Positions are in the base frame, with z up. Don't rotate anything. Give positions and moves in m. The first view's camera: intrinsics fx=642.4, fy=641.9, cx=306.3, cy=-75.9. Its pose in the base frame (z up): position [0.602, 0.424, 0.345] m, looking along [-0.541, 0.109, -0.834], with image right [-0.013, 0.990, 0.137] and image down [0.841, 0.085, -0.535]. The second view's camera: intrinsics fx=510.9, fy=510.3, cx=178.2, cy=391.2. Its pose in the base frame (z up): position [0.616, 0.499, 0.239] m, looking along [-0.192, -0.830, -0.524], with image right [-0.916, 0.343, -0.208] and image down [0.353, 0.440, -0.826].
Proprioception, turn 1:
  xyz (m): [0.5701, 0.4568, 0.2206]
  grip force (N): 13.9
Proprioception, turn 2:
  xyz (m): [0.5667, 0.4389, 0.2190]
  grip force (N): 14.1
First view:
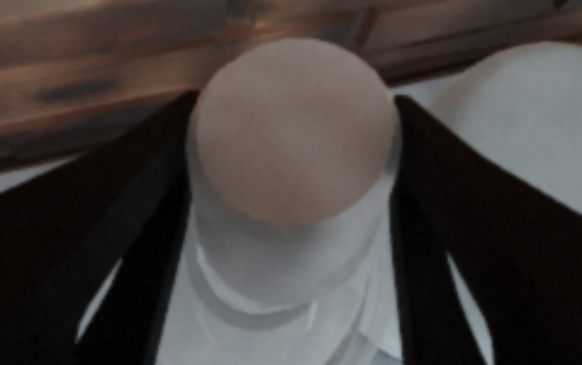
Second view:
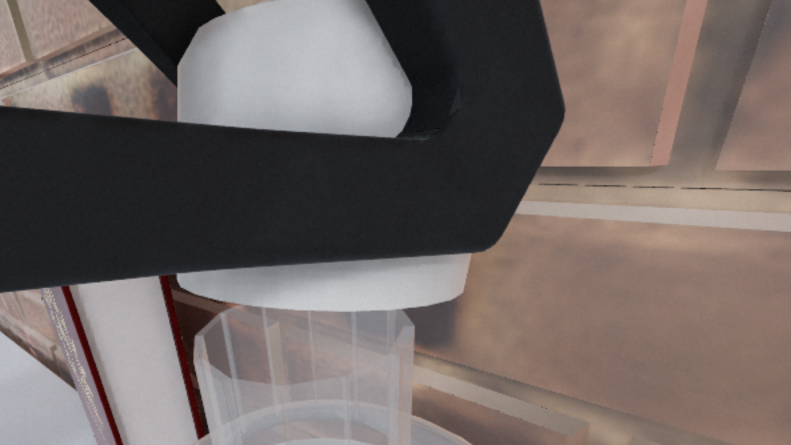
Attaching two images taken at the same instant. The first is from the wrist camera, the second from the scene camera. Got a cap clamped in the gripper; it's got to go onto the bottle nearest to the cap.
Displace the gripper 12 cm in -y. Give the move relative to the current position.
[0.0000, -0.1200, 0.0000]
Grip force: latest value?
14.1 N
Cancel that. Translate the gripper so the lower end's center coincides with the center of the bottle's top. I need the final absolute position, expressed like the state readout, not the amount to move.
[0.5690, 0.4368, 0.2109]
